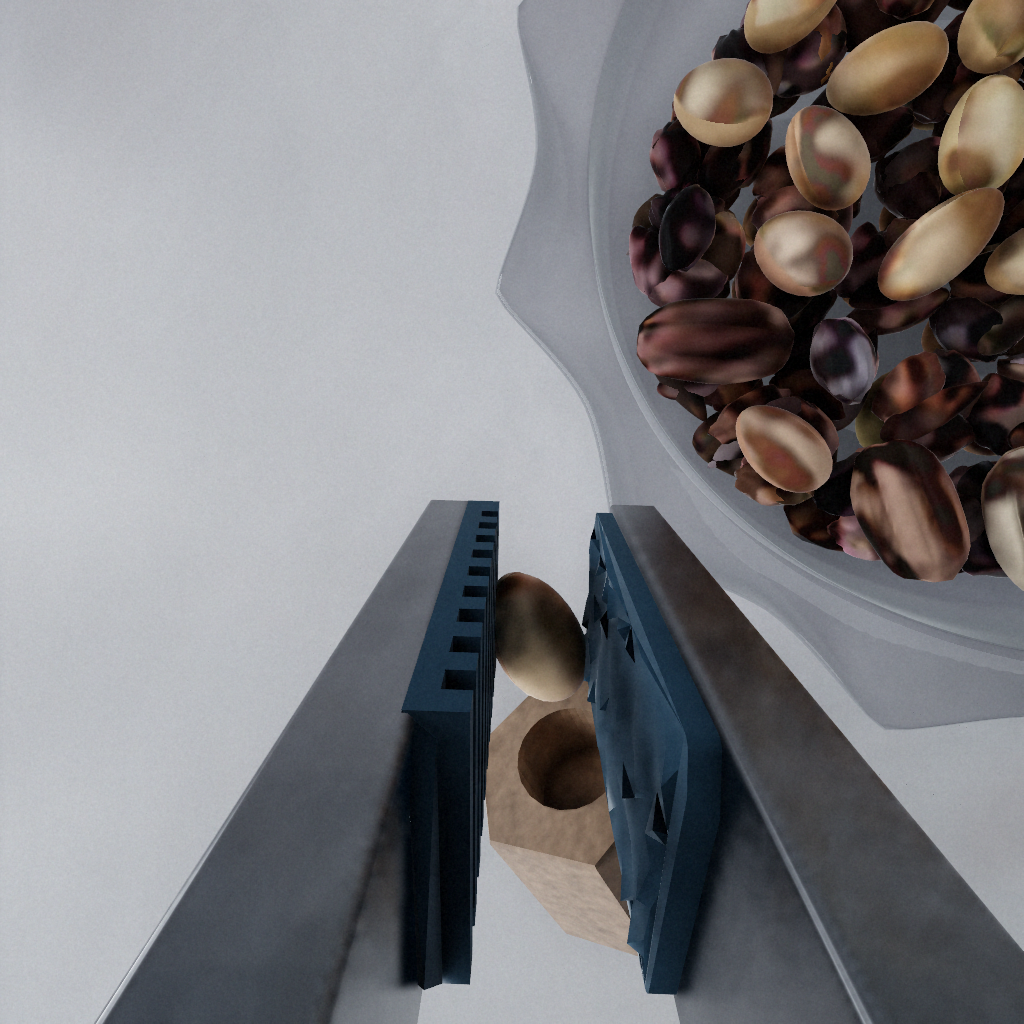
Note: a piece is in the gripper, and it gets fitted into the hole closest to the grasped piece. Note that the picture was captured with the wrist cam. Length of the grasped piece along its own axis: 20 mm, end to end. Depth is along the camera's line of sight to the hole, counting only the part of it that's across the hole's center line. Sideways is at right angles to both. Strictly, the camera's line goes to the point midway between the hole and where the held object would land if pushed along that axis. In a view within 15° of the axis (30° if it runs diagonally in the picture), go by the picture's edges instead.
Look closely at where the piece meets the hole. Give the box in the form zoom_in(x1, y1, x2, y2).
zoom_in(430, 550, 780, 900)
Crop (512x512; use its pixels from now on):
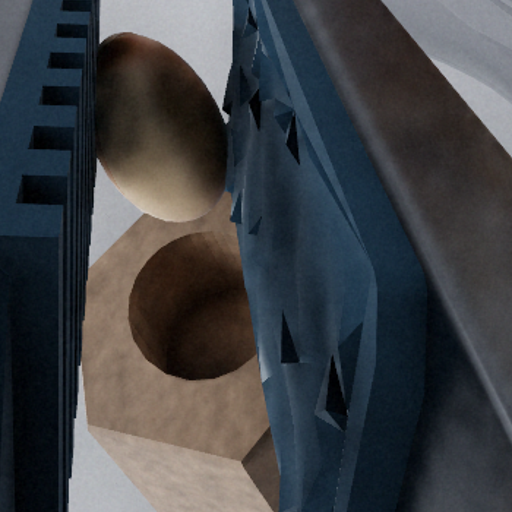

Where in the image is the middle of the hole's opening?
[199, 301]

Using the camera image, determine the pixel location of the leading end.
[191, 205]

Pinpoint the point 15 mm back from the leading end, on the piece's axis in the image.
[136, 86]

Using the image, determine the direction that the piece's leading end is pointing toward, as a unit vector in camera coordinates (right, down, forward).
[0.37, 0.85, 0.37]

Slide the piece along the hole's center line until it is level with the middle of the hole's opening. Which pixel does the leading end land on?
[241, 297]

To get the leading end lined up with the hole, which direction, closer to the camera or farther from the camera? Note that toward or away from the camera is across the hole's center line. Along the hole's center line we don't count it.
Farther

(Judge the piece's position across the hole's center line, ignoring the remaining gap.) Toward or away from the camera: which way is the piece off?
Toward the camera

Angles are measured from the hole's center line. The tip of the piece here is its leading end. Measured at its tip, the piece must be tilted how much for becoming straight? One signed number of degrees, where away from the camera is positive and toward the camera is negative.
+7°

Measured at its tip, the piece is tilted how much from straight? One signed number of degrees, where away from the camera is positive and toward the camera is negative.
-7°
